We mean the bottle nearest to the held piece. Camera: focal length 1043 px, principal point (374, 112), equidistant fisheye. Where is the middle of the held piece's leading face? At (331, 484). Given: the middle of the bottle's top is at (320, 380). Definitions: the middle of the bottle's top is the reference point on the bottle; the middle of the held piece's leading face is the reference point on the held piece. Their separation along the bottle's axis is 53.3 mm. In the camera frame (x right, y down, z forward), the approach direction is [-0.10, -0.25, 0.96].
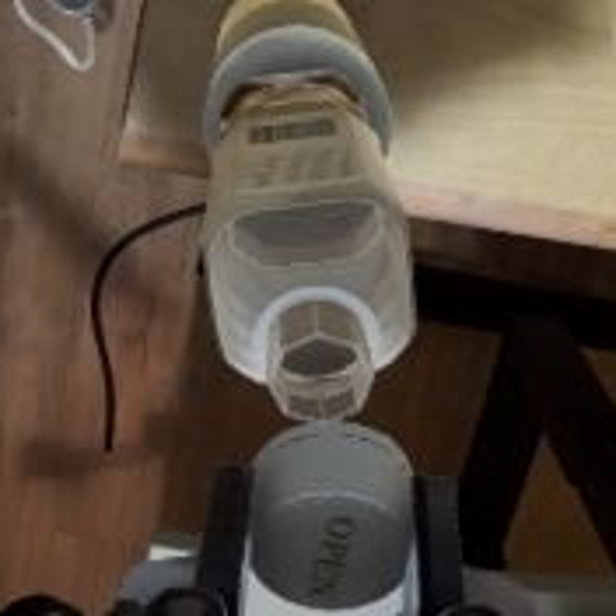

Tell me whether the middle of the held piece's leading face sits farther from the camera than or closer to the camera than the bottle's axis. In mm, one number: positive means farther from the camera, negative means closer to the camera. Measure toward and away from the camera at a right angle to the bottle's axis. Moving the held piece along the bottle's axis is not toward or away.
-6.7

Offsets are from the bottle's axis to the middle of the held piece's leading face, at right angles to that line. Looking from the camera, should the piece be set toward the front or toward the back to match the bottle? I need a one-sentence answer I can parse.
It should be set toward the back.

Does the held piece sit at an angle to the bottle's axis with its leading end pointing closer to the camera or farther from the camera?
Closer

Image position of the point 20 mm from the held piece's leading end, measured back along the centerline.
(330, 555)

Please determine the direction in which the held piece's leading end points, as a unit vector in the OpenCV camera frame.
[-0.02, -0.32, 0.95]

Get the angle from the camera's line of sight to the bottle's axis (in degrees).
29°

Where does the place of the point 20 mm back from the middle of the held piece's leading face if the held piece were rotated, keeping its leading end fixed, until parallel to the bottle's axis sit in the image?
(338, 548)

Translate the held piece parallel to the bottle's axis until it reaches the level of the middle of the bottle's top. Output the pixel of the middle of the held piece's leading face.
(318, 356)
